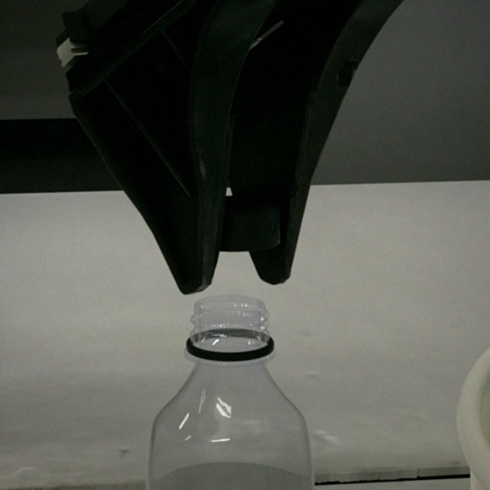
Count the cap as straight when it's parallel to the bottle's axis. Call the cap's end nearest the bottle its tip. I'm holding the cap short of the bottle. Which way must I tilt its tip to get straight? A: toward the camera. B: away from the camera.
B
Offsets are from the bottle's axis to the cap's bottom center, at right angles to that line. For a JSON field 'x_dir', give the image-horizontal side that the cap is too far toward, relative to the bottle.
right
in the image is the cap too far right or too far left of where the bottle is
too far right
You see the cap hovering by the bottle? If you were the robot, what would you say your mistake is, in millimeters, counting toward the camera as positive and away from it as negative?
+3 mm
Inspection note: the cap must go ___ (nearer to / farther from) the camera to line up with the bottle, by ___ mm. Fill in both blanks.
Farther from, 3 mm
